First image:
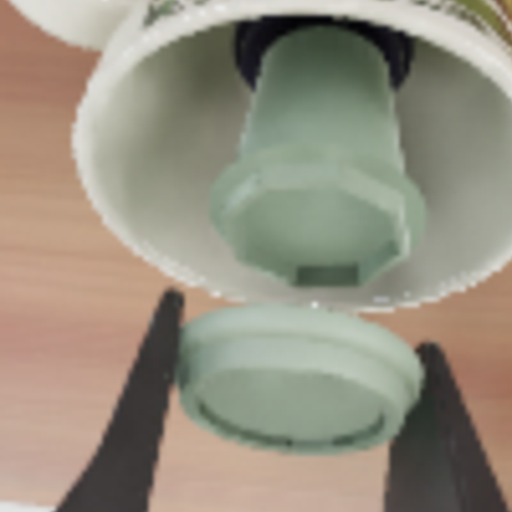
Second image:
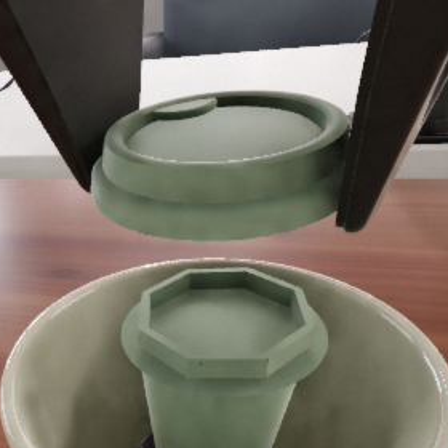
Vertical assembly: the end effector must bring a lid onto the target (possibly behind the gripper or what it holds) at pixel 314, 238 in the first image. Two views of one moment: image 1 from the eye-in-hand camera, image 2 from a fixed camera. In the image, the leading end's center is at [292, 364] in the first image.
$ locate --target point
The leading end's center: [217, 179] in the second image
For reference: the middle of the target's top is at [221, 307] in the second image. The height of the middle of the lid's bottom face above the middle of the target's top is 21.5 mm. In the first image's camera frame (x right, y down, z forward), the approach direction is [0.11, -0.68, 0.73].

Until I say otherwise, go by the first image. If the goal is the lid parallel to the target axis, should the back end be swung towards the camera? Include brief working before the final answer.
If it were straight, the lid would be seen about 62° from end-on
It's seen about 66° from end-on
Its back end leans 66 - 62 = 4° away from the camera, so its leading end points towards the camera
Answer: yes
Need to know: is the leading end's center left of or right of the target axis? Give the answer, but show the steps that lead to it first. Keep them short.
Leading end at [292, 364], target at [314, 238]
Gap along the axis ≈ 21.5 mm
Pushed straight on, it lands at [301, 240]
Its miss has a component of 12.2 px left
Scale that way ≈ 6.27 px/mm
Offset = 12.2 / 6.27 = 1.9 mm
Answer: left
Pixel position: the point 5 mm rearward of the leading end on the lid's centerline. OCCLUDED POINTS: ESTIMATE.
[290, 399]
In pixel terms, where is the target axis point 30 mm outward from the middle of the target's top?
[303, 422]
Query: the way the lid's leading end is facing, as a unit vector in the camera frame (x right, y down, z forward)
[0.11, -0.73, 0.68]
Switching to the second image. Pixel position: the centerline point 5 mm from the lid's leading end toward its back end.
[219, 141]
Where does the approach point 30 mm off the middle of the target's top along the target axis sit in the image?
[237, 109]
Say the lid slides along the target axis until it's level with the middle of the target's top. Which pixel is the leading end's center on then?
[209, 308]
